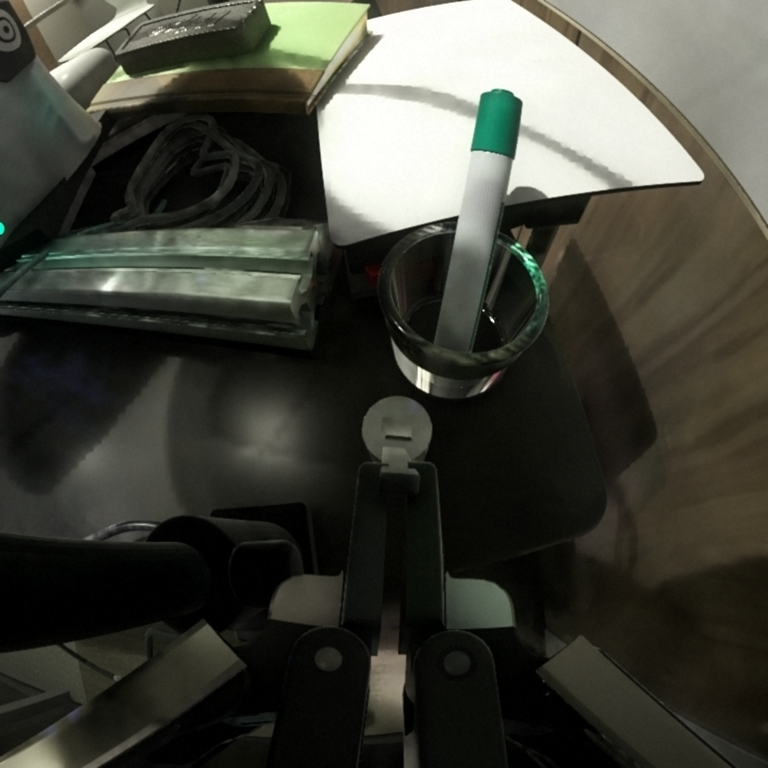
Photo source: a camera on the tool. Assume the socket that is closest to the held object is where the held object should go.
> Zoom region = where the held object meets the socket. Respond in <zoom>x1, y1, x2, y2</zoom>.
<zoom>320, 380, 450, 510</zoom>
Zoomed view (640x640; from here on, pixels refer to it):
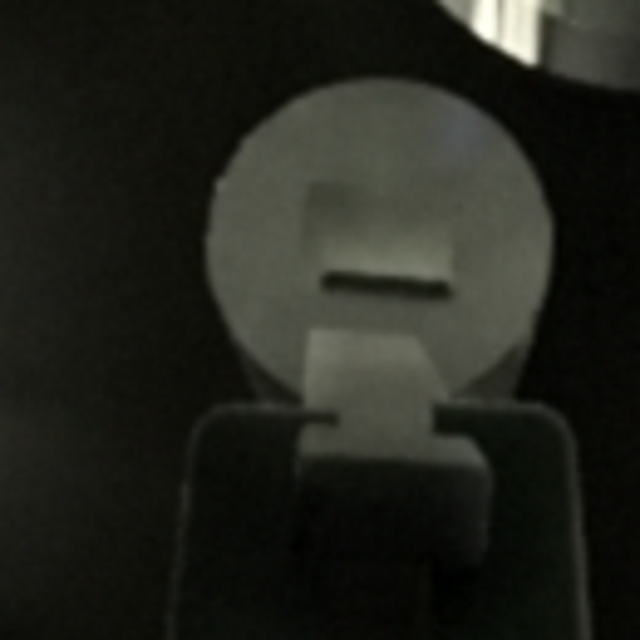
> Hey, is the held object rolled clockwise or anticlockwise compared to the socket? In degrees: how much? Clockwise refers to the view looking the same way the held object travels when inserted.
Anticlockwise, 1 degree
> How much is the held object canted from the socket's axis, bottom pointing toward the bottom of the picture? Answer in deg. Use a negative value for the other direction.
-16
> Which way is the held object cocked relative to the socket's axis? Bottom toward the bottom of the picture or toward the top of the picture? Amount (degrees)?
Up, 16 degrees
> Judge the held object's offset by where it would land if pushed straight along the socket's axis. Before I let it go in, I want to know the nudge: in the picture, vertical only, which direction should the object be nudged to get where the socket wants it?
Up
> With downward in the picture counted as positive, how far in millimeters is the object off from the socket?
+9 mm
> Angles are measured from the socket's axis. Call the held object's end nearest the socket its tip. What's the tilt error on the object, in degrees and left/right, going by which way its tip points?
2° left
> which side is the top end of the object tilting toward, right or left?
right
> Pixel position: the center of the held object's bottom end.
(361, 362)
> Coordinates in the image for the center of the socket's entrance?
(378, 240)
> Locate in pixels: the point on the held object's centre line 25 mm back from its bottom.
(370, 407)
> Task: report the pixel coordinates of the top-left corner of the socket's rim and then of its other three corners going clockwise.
(305, 180), (461, 193), (452, 302), (294, 288)
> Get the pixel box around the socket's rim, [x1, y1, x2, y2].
[294, 180, 461, 302]
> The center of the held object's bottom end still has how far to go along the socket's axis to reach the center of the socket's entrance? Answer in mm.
Can't tell exactly when looking along the axis: probably 0 to 8 mm. A side view would settle it.
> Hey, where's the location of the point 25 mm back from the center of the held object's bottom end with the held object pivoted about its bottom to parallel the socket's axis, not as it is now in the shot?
(351, 280)
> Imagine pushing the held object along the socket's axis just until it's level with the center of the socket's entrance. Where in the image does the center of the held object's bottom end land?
(363, 371)
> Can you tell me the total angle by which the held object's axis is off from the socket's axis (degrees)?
17 degrees
